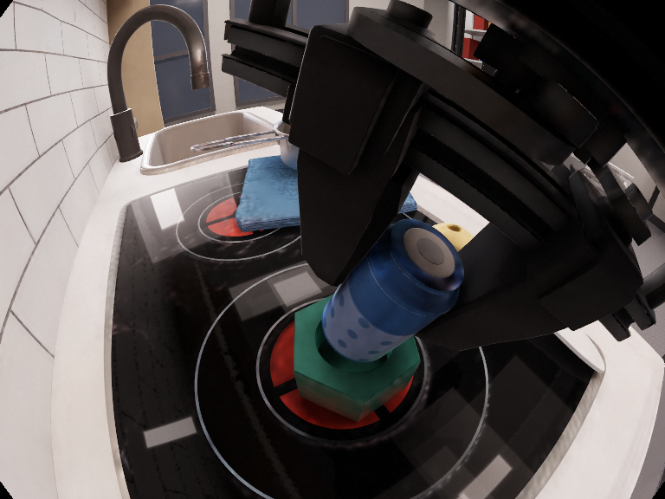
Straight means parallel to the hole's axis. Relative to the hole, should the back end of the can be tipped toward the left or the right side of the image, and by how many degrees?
Toward the left side, 20.6 degrees
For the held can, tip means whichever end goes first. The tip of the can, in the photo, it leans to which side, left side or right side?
left
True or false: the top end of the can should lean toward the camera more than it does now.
False
